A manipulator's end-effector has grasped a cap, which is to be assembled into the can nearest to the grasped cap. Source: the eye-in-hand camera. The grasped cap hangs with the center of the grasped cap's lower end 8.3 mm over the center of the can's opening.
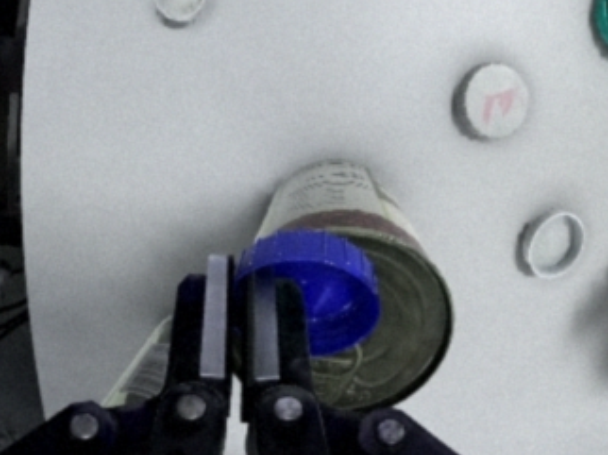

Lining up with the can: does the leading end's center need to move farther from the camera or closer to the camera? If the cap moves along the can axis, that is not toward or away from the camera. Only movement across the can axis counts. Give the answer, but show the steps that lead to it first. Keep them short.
Leading end at [304, 281], can at [337, 339]
Gap along the axis ≈ 8.3 mm
Pushed straight in, it lands at [305, 268]
Its miss has a component of 71.0 px closer to the camera
Scale that way ≈ 2.82 px/mm
Offset = 71.0 / 2.82 = 25.2 mm
Answer: Farther

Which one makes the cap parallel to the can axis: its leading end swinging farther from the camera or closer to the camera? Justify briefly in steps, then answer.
If it were straight, the cap would be seen about 27° from end-on
It's seen about 46° from end-on
Its tail end leans 46 - 27 = 19° farther from the camera, so its leading end points closer to the camera
Answer: Farther

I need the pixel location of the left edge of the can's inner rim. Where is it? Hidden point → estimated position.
[222, 334]

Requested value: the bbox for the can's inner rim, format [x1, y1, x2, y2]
[222, 233, 451, 419]

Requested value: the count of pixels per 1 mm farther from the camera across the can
2.6

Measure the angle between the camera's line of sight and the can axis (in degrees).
35 degrees

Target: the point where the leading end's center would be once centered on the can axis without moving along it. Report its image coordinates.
[337, 355]

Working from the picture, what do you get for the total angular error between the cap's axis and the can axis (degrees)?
19 degrees
